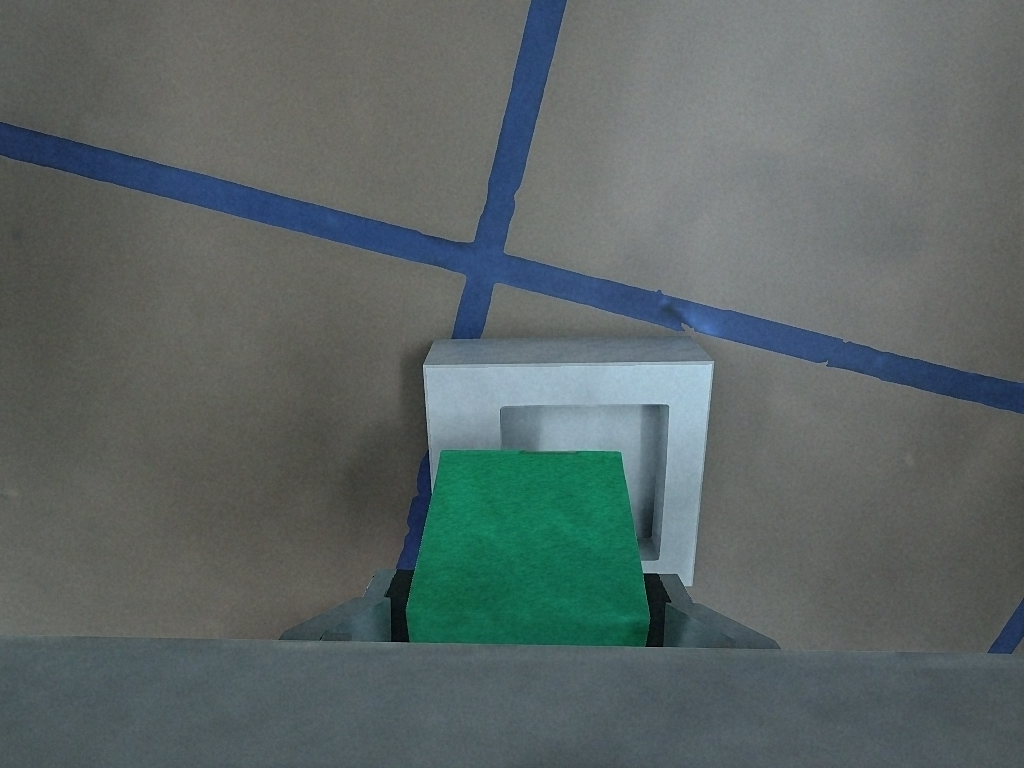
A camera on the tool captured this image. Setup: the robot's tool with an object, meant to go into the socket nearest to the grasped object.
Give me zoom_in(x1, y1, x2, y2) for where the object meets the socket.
zoom_in(350, 318, 800, 768)
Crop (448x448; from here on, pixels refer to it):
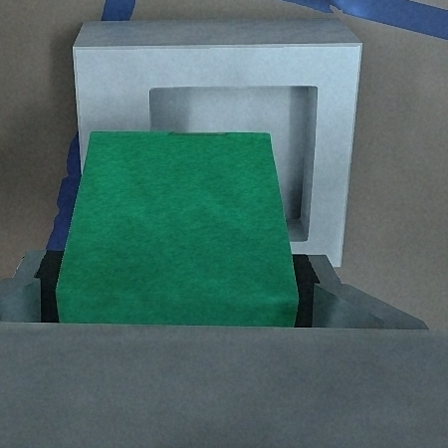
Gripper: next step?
Swing the object's back end 11° toward the camera, pivoting on its leading end. Move the object 16.7 mm right and 5.2 mm away from the camera. Then slide it straight in.
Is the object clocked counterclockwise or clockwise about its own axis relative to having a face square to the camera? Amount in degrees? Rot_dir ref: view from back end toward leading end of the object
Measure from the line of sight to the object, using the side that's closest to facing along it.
clockwise, 2°
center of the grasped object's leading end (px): x=179, y=206
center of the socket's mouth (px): x=231, y=168
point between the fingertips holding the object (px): x=175, y=276
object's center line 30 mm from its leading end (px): x=181, y=296
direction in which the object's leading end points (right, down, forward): [0.01, -0.52, 0.85]
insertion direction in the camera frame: [0.01, -0.34, 0.94]
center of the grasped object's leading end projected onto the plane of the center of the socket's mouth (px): x=177, y=159
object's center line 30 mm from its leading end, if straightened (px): x=181, y=277
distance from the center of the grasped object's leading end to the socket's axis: 17.5 mm
